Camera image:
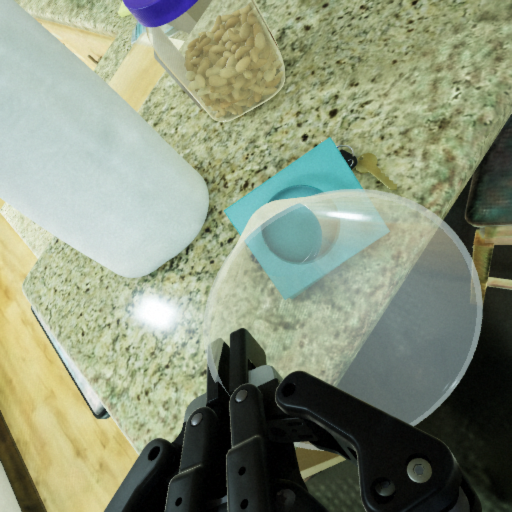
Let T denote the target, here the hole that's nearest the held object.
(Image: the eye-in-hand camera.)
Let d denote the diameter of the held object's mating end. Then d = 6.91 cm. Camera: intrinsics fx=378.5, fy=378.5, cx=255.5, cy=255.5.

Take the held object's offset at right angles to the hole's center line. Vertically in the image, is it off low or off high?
Low

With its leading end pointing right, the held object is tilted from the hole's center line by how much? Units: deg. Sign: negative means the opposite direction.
-4.4

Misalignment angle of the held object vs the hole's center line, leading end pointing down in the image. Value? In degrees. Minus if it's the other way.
-5.8
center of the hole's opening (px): [300, 225]
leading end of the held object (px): [282, 238]
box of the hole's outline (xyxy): [260, 184, 340, 264]
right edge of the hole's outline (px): [340, 225]
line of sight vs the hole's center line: 7.1°

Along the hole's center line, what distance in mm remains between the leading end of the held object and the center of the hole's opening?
Unclear when looking along the axis: probably 0 to 22 mm. A look from the side would help.
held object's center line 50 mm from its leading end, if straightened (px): [286, 244]
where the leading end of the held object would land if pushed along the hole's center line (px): [282, 237]
